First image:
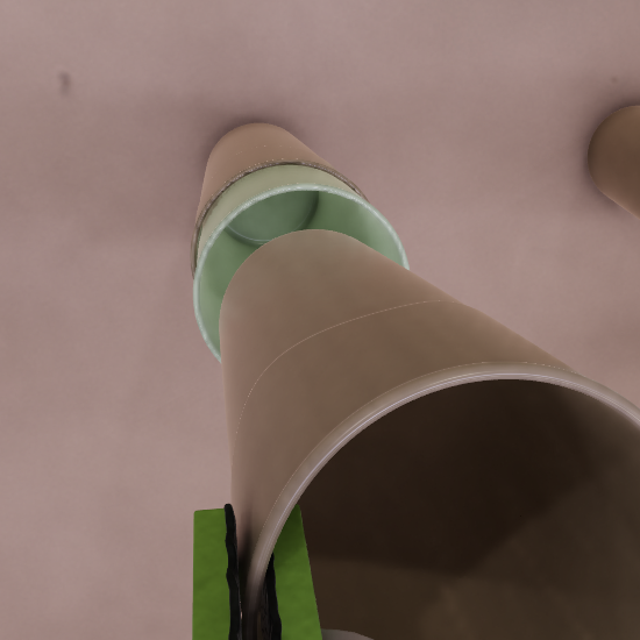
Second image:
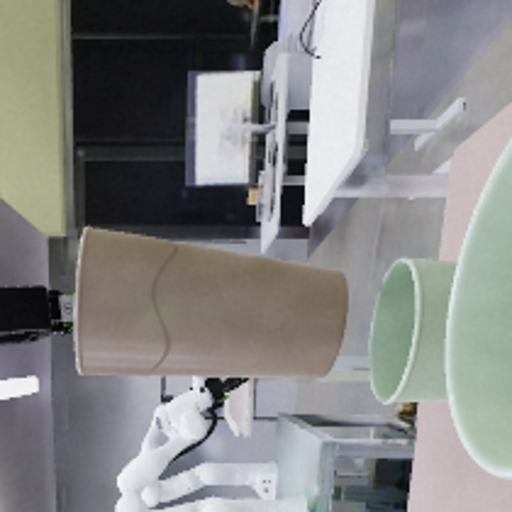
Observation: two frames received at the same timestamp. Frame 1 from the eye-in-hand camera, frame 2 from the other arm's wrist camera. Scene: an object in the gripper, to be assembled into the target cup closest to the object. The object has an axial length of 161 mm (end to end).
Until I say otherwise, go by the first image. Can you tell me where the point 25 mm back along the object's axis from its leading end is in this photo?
(325, 343)
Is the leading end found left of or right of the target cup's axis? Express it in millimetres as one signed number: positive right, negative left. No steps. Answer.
-1.4
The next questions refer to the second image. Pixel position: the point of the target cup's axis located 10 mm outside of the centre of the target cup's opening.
(374, 333)
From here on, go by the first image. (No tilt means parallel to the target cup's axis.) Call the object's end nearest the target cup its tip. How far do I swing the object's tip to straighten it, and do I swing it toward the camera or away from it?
3°, toward the camera
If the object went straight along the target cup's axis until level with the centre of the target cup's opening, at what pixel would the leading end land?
(296, 282)
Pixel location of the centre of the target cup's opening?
(304, 291)
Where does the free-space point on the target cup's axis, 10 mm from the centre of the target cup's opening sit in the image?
(307, 301)
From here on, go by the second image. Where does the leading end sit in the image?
(331, 326)
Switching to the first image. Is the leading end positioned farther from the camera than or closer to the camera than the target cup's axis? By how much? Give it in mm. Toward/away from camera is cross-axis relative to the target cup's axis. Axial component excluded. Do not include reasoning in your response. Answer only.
4.9 mm closer
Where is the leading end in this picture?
(310, 319)
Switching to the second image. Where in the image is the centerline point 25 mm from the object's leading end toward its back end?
(293, 322)
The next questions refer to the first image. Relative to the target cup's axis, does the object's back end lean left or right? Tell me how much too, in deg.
5° right
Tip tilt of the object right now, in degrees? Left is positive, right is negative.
+5°
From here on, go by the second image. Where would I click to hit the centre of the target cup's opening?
(390, 333)
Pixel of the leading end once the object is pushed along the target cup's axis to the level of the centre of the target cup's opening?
(389, 326)
